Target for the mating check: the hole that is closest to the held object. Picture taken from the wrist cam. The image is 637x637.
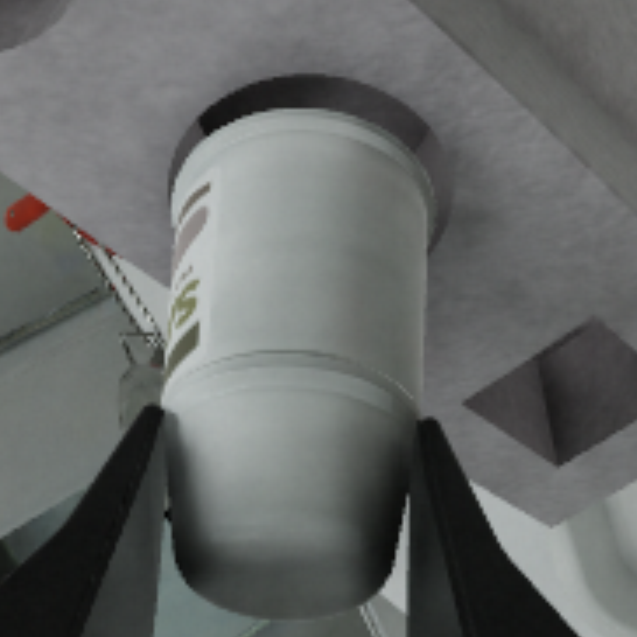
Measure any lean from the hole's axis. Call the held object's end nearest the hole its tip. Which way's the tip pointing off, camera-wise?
Toward the camera.

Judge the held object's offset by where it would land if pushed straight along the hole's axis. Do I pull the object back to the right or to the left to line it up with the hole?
right

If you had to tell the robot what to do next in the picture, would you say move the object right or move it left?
I'd say move it right.
